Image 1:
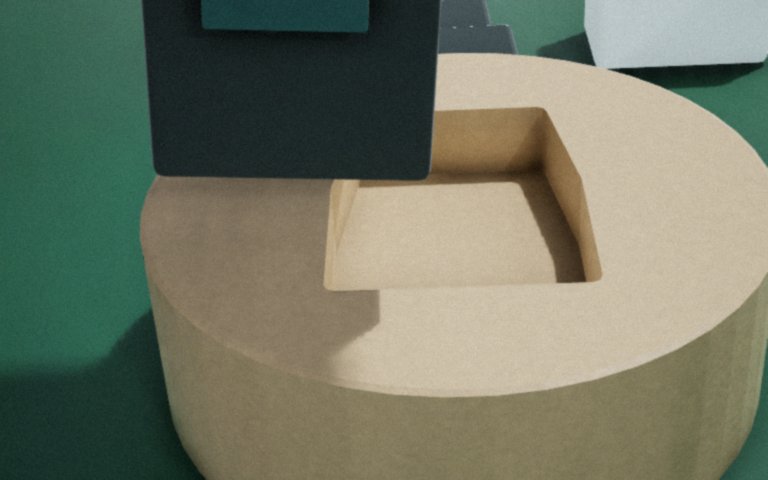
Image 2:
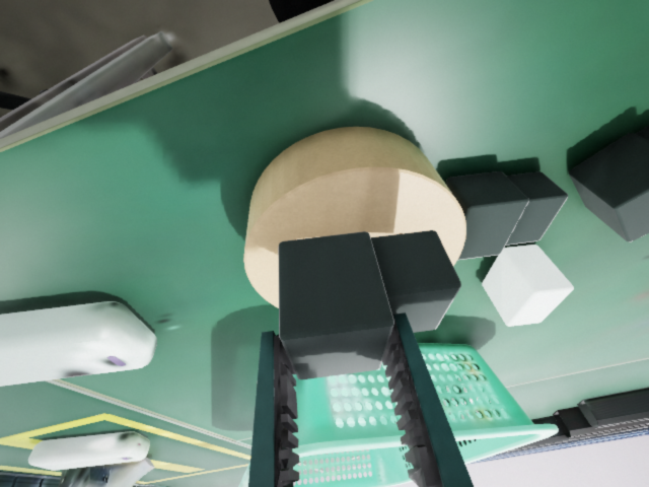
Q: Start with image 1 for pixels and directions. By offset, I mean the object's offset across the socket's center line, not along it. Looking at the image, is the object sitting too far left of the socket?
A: Yes
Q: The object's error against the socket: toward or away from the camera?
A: Toward
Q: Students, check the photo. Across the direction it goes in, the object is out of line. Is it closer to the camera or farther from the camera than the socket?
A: Closer
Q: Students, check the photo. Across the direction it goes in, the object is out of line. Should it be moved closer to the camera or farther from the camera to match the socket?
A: Farther
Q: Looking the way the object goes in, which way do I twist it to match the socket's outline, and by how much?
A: Clockwise, 2°
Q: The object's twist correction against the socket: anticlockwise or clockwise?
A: The twist correction is clockwise.
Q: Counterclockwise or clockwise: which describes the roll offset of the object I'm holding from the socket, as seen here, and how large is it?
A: Counterclockwise, 2°.
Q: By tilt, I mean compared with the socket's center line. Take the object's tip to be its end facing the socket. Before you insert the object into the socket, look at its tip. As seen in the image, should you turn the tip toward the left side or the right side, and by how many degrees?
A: The right side, 5 degrees
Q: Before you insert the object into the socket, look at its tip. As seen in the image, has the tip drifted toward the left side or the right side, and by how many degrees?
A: The left side, 5 degrees
